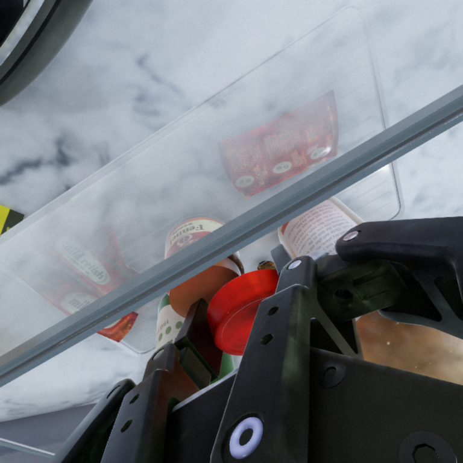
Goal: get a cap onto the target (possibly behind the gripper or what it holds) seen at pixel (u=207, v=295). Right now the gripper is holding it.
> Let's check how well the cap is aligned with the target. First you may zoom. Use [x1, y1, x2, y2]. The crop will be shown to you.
[90, 180, 330, 420]
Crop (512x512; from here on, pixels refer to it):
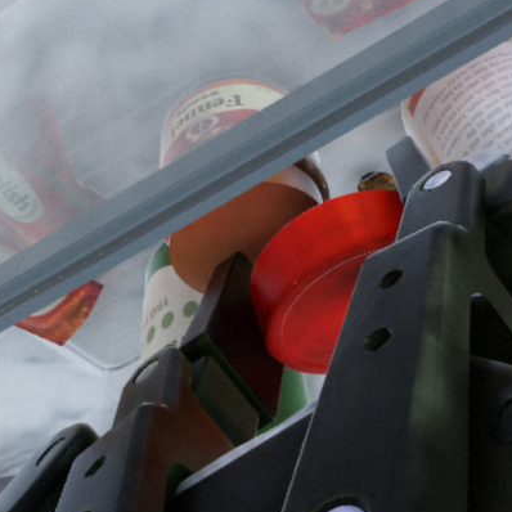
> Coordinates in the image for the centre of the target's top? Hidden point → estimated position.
(251, 245)
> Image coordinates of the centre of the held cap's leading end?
(346, 263)
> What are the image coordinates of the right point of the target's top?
(330, 225)
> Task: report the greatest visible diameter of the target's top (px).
164 px
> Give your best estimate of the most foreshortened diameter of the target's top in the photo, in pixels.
117 px
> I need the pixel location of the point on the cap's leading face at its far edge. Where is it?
(354, 318)
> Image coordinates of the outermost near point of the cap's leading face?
(336, 195)
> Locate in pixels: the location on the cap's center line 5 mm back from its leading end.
(354, 281)
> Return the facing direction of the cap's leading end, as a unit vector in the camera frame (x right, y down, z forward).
[-0.30, -0.56, 0.77]
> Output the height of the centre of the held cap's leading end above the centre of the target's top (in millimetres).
15.0 mm
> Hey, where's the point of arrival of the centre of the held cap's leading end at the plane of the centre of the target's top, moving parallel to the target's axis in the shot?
(331, 218)
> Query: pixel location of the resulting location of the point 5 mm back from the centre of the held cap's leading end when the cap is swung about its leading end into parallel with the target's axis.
(352, 281)
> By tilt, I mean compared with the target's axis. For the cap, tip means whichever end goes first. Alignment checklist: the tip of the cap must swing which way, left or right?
right
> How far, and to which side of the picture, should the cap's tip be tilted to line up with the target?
6° to the right
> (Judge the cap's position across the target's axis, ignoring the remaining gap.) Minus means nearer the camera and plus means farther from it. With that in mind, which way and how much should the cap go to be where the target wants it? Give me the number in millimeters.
+2.2 mm
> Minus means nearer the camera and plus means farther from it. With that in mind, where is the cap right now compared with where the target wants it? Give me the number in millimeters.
-2.2 mm
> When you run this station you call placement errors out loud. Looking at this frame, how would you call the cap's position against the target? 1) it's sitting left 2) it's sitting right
2
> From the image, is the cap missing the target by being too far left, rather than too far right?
No
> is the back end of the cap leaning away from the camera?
yes
